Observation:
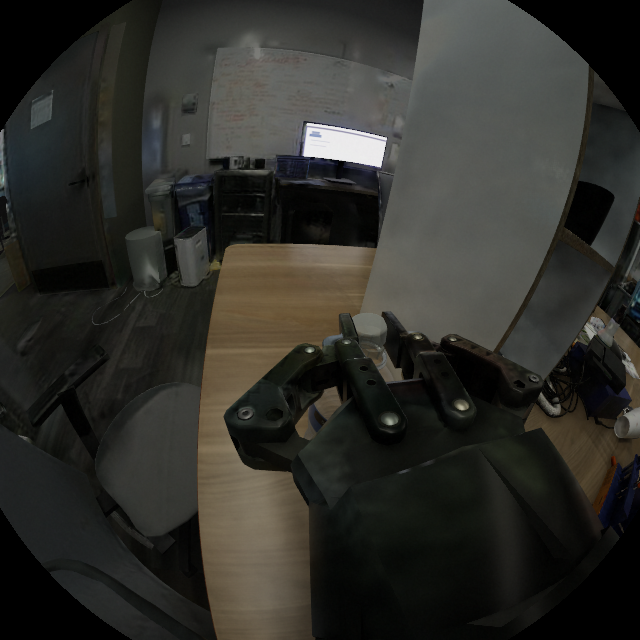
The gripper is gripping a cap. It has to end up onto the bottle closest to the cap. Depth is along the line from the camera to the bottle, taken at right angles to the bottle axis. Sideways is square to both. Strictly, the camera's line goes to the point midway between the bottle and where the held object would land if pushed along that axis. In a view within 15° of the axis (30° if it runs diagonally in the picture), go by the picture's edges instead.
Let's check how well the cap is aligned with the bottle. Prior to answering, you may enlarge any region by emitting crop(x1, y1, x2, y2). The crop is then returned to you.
crop(320, 290, 420, 390)
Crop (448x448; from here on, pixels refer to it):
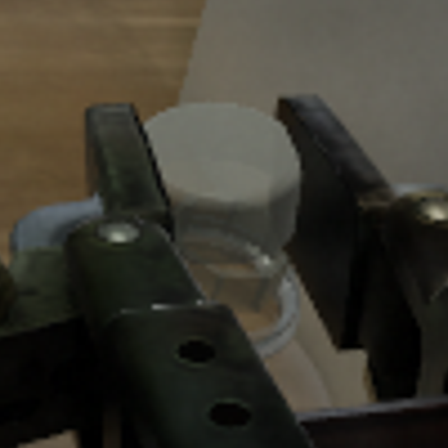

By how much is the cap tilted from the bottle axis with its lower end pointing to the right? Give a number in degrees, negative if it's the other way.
10

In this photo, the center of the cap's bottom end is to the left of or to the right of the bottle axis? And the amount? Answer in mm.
Left, 4 mm

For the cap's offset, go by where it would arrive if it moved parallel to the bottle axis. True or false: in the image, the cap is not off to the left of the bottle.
False
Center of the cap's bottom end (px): (212, 209)
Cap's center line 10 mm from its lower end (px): (217, 154)
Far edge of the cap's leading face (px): (229, 160)
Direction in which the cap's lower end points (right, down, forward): [0.04, 0.82, 0.57]
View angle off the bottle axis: 51°
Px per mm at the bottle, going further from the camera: 4.2
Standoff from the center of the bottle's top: 4 mm
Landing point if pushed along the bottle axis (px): (205, 229)
